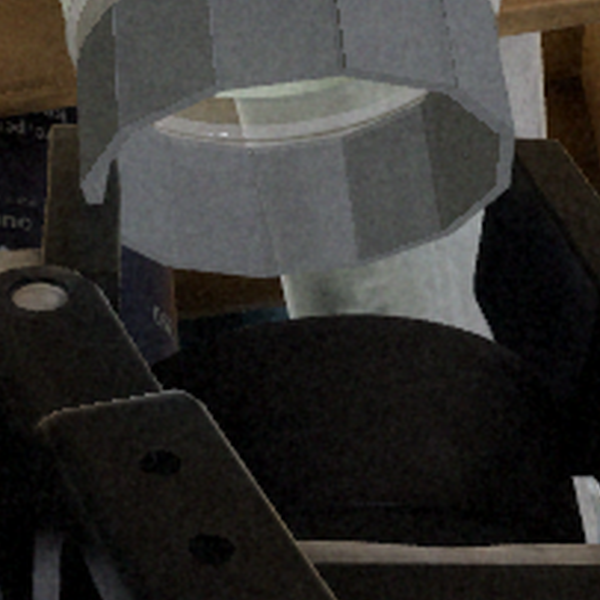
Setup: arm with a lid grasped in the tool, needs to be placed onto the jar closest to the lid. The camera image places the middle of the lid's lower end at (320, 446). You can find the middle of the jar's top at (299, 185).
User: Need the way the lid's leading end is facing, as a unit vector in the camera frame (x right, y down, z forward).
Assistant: [-0.02, -0.76, 0.65]
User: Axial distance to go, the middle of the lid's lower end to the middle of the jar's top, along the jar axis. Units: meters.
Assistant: 0.020 m
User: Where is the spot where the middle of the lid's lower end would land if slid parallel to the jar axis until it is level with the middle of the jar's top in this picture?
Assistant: (301, 271)
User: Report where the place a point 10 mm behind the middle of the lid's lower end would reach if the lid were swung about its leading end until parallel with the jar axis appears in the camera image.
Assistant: (331, 542)
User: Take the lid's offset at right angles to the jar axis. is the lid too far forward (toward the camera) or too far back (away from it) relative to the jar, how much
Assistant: too far back, 20 mm
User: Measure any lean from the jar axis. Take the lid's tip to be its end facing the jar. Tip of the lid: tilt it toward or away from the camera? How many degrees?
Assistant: Toward, 12°
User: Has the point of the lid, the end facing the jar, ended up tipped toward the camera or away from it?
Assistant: Away from it
